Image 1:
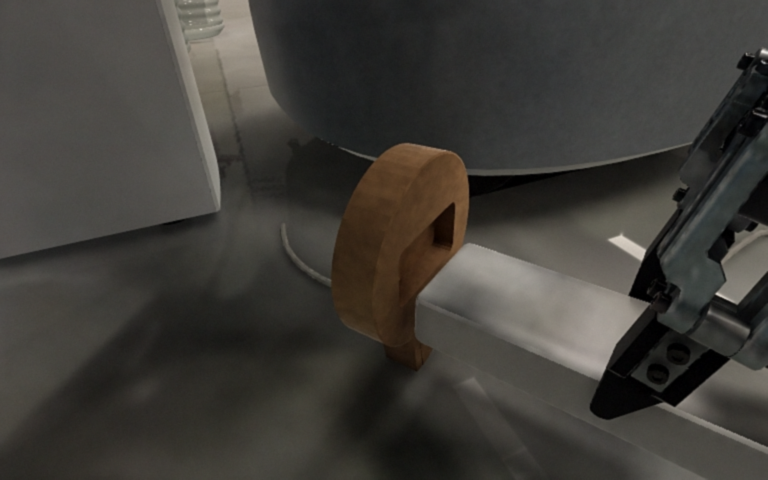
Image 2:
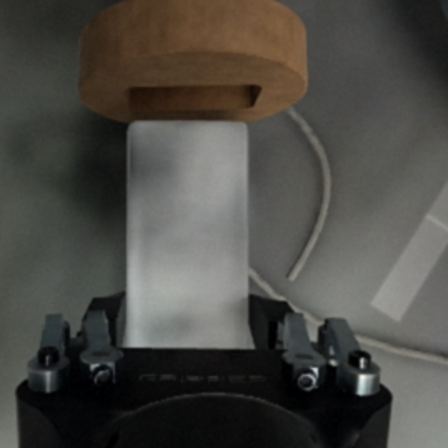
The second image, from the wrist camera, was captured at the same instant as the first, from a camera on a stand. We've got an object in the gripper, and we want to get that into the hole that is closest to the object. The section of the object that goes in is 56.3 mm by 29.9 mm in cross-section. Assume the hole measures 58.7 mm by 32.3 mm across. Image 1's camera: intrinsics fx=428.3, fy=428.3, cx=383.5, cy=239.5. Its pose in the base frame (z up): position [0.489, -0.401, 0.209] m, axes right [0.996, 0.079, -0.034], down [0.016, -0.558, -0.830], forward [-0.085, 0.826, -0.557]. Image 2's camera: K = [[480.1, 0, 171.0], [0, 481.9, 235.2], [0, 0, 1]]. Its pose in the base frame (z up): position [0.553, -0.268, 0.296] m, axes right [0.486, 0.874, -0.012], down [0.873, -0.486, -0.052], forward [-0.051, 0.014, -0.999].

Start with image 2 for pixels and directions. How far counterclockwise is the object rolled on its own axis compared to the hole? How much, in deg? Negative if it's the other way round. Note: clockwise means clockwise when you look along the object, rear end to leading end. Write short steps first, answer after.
Across its leading end, its midline runs from (132, 126) to (242, 127)
Matched to the hole, that would run from (132, 126) to (242, 126)
So it's rolled about 1° clockwise
Answer: -1
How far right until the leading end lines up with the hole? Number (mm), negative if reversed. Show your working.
Leading end at (187, 126), hole at (192, 98)
Gap along the axis ≈ 7.5 mm
Pushed straight in, it lands at (187, 111)
Its miss has a component of 5.4 px left
Scale that way ≈ 2.15 px/mm
Offset = 5.4 / 2.15 = 2.5 mm
Answer: +2.5
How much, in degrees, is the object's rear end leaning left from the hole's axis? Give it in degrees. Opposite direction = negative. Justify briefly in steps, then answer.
Leading end at (187, 126)
50 mm back along its center line: (186, 230)
If it were straight, that would be at (189, 230)
The difference has a component of 2.7 px left
At about 2.09 px/mm, that's 2.7 / 2.09 = 1.3 mm
Its rear end leans asin(1.3 / 50) = 1° that way, so its leading end points right
Answer: +1
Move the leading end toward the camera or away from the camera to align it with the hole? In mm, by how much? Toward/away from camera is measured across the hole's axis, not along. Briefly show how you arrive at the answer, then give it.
Image 2: leading end at (187, 126), hole at (192, 98)
Image 1: leading end at (439, 287), hole at (429, 251)
Let g be the gap along the axis, d the offset away from image 2's camera, and s the offset to the right in image 2
s ≈ -2.5 mm
In image 2 it looks 12.9 mm out along the axis: 0.95 g + 0.32 d = 12.9
In image 1 it looks 15.4 mm across the axis (down is positive): 0.76 d - 0.65 s = 15.4
Solving: g = 7.5 mm, d = 18.1 mm
Answer: 18.1 mm toward
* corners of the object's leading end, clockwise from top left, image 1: (464, 240), (460, 280), (411, 338), (413, 296)
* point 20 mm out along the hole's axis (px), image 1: (466, 264)
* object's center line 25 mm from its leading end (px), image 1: (485, 305)
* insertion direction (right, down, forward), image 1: [-0.84, -0.28, 0.46]
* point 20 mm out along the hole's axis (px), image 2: (193, 143)
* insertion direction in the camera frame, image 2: [-0.02, -1.00, 0.05]
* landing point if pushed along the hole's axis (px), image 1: (426, 282)
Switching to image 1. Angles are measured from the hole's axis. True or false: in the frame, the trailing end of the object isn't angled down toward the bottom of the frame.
False
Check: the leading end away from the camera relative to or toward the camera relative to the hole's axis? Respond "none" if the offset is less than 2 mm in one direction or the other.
away
